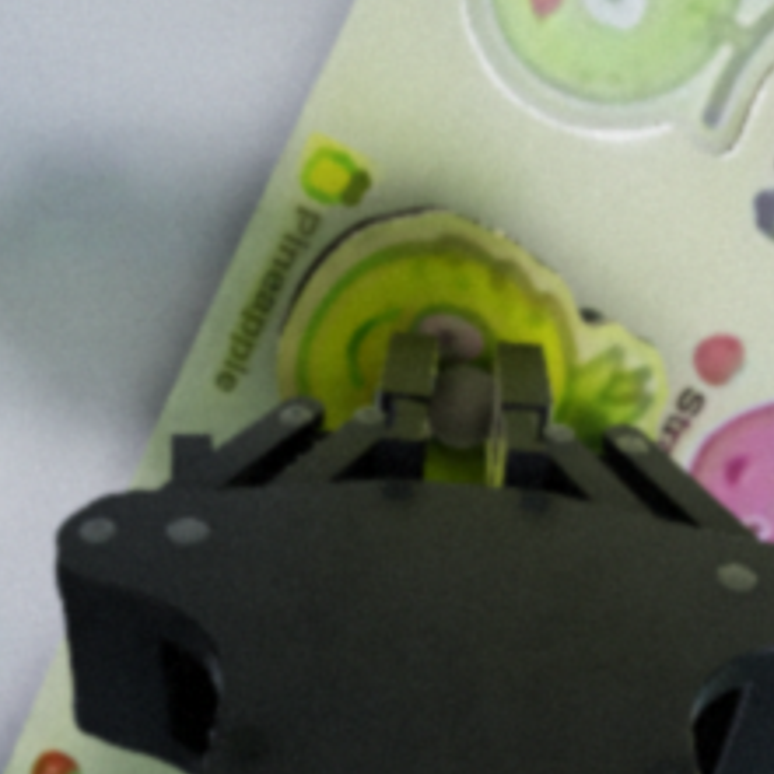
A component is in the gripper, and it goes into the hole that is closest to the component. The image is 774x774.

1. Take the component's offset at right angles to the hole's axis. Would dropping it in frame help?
Yes
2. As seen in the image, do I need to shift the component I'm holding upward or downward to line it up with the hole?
downward
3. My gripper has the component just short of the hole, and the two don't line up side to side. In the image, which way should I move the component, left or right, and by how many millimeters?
Left, 2.4 mm
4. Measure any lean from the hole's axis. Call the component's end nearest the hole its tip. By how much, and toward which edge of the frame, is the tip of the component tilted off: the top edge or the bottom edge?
4° toward the top edge
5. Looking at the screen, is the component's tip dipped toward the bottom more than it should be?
No
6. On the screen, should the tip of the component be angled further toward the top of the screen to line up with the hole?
No
